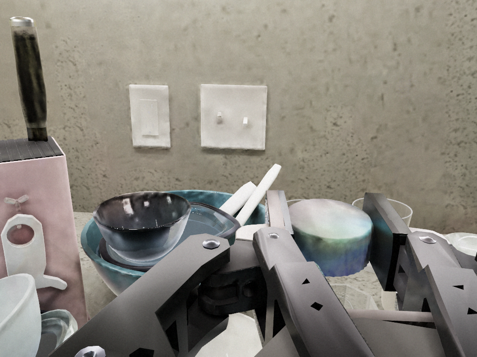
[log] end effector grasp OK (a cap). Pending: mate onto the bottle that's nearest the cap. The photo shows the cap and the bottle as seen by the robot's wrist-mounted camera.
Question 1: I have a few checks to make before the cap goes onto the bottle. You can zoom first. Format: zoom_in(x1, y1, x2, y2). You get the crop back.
zoom_in(240, 187, 410, 357)
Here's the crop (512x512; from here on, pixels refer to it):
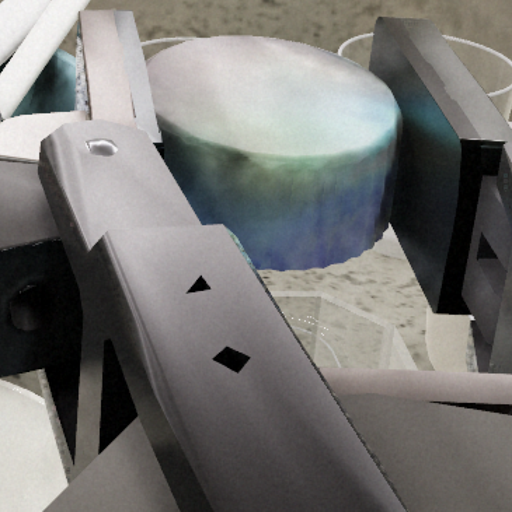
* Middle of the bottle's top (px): (305, 348)
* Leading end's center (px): (254, 193)
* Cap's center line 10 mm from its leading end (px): (263, 126)
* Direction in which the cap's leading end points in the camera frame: [-0.03, 0.92, 0.40]
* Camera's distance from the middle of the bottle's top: 17.3 cm
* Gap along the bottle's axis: 18.6 mm
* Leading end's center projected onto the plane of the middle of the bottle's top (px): (242, 315)
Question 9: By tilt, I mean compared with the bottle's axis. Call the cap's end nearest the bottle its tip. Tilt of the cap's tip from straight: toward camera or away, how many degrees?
Away, 4°
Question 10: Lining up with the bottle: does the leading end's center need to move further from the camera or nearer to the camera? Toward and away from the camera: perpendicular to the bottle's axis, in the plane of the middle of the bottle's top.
Nearer
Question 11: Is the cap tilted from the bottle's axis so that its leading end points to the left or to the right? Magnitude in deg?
1° left
